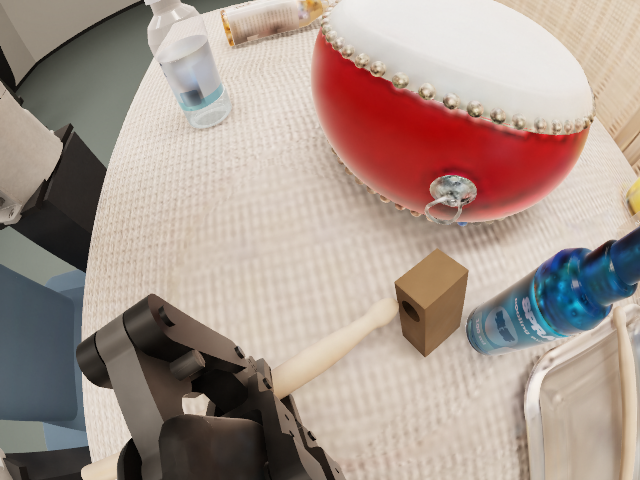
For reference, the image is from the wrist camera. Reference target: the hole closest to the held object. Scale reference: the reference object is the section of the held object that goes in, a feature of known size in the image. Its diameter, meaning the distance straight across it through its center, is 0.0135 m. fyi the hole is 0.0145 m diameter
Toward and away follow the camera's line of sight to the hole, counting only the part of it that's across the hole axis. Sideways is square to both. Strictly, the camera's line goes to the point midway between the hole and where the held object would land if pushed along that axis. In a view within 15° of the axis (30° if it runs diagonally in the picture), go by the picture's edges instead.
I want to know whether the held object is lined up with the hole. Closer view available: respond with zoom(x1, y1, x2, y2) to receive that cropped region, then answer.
zoom(310, 260, 430, 380)
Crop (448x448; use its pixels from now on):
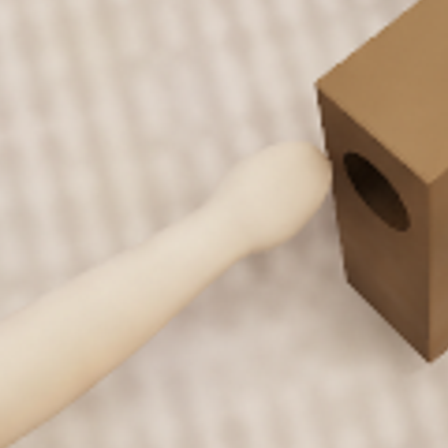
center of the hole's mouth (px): (376, 192)
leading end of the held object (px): (322, 155)
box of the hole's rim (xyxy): [343, 151, 409, 231]
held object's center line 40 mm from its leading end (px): (99, 320)
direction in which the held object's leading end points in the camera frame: [0.82, -0.53, 0.22]
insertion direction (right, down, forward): [0.82, -0.53, 0.21]
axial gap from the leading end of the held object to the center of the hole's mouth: 2.5 mm
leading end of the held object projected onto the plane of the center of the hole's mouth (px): (335, 145)
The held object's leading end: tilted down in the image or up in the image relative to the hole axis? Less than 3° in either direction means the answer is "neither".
neither
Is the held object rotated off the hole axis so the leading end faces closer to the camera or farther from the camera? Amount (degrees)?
farther, 1°
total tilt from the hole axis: 1°
